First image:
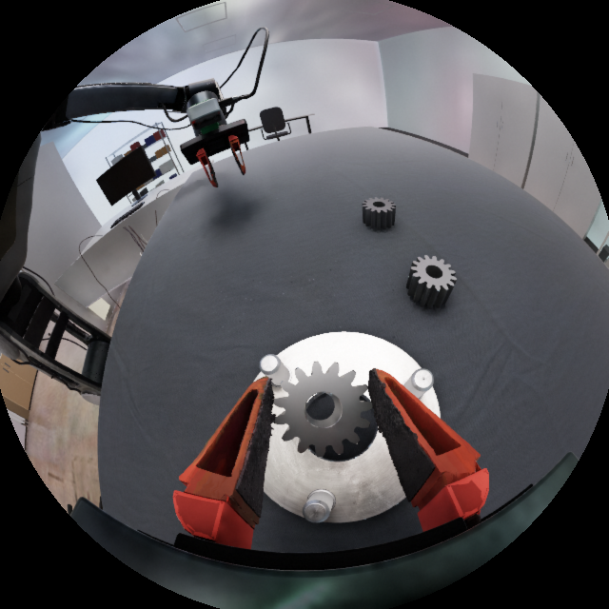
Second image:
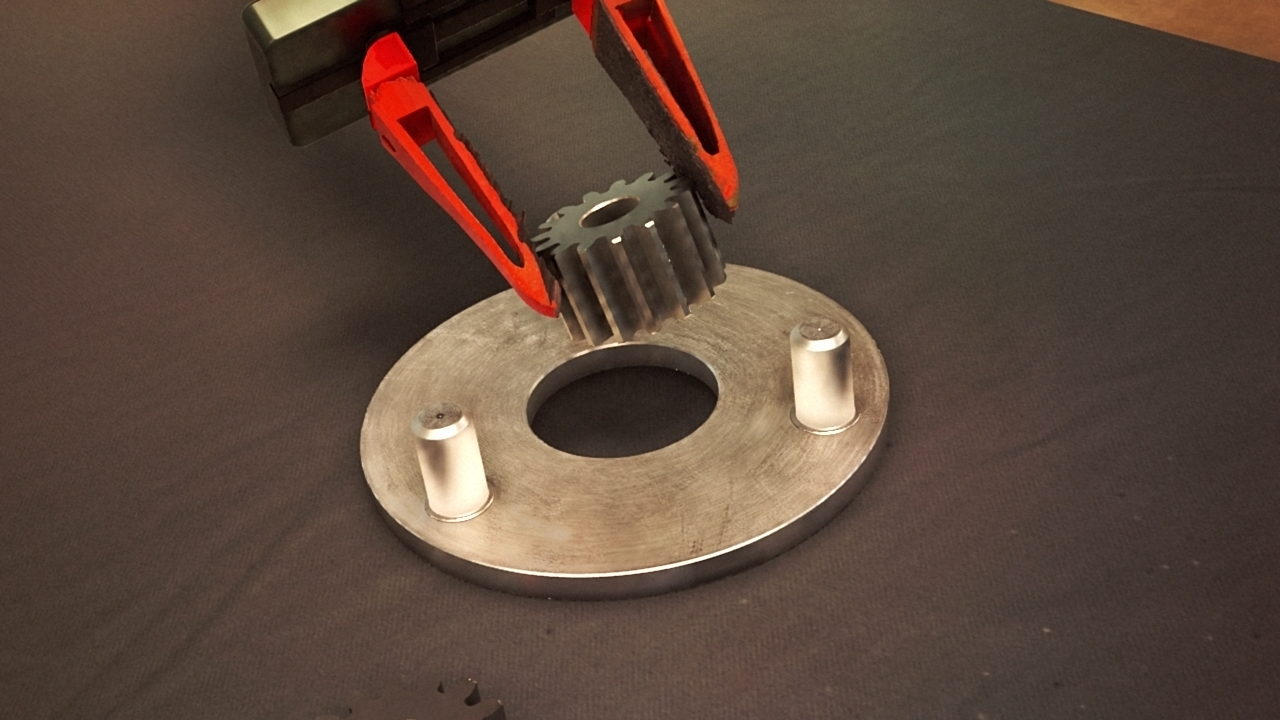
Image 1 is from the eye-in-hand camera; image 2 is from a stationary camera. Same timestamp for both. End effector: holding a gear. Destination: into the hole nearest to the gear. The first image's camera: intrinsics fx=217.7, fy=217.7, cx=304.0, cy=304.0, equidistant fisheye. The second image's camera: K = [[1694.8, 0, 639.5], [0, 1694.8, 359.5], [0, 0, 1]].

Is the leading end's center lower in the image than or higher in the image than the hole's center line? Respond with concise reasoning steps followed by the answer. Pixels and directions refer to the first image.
Leading end at [320, 406], hole at [338, 423]
Gap along the axis ≈ 30.2 mm
Pushed straight in, it lands at [325, 413]
Its miss has a component of 10.5 px toward the top of the picture
Scale that way ≈ 1.47 px/mm
Offset = 10.5 / 1.47 = 7.1 mm
Answer: higher
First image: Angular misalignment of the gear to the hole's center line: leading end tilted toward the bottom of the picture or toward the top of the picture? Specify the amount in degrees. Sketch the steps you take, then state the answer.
Leading end at [320, 406]
20 mm back along its center line: [322, 409]
If it were straight, that would be at [314, 398]
The difference has a component of 10.7 px toward the bottom of the picture
At about 2.17 px/mm, that's 10.7 / 2.17 = 4.9 mm
Its rear end leans asin(4.9 / 20) = 14° that way, so its leading end points toward the top of the picture
Answer: up, 14 deg
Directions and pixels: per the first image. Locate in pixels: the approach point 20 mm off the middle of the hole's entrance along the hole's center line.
[337, 420]
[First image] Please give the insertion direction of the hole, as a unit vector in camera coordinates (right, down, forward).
[0.19, 0.59, 0.78]
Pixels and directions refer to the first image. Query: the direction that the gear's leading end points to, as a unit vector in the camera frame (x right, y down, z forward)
[0.02, 0.39, 0.92]
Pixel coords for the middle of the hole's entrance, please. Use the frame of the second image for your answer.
[621, 397]
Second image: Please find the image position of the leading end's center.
[647, 301]
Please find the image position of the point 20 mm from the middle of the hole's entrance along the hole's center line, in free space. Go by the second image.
[611, 333]
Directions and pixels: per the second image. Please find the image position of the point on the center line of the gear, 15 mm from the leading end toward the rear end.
[625, 249]
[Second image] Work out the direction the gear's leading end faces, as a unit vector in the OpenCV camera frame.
[0.37, 0.84, 0.39]
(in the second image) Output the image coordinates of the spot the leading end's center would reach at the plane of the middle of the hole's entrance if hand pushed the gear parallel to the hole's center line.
[661, 400]
